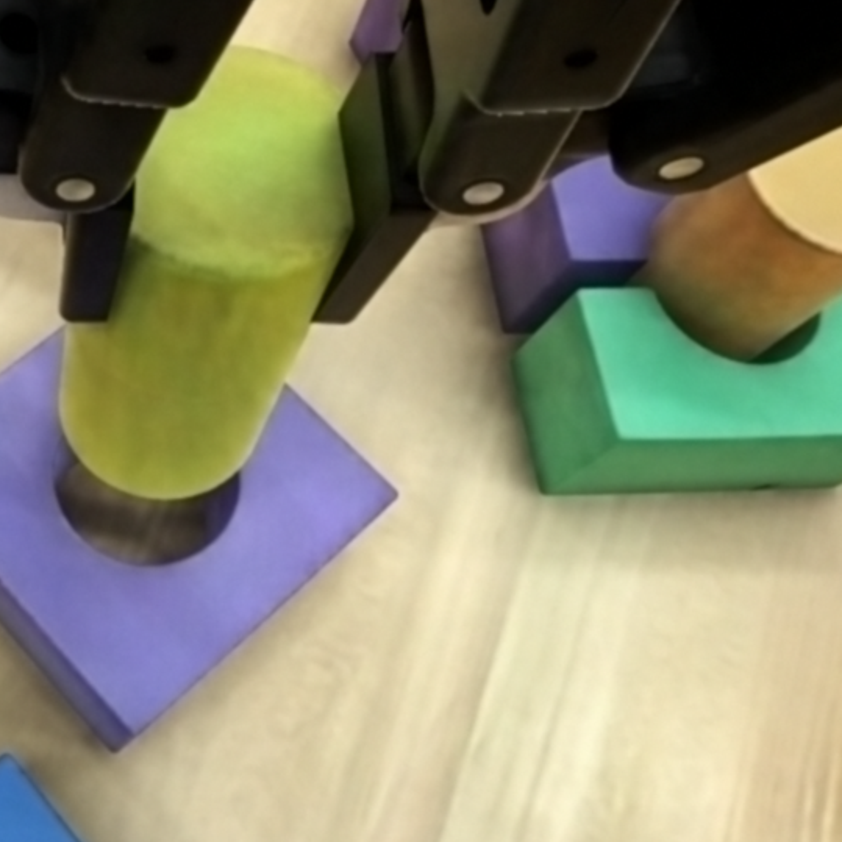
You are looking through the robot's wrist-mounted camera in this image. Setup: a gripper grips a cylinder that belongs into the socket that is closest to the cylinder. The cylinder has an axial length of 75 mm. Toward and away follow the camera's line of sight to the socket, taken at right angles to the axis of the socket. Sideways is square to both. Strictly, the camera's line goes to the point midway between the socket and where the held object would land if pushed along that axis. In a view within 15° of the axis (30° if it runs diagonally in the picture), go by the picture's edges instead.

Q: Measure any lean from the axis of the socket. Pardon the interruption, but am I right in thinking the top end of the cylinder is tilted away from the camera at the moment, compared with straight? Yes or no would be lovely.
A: Yes
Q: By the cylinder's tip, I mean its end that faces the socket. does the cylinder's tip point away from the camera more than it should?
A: no
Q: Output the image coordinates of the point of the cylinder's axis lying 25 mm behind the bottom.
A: (177, 341)
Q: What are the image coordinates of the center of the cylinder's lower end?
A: (159, 406)
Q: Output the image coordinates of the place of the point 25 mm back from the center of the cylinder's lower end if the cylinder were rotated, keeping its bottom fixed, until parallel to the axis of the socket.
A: (179, 348)
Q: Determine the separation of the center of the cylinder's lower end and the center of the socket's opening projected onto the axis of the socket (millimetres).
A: 25
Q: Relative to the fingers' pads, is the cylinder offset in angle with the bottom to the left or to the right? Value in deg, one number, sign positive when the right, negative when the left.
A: 0
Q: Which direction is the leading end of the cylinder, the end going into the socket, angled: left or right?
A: right
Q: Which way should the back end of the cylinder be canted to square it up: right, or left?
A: It should be canted right.
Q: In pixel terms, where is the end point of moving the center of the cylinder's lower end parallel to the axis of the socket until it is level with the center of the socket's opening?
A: (143, 453)
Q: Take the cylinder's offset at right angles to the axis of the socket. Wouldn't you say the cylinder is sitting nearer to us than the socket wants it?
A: No
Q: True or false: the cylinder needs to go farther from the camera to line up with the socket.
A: False
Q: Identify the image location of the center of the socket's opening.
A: (146, 474)
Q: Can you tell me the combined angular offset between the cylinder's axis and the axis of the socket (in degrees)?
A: 3
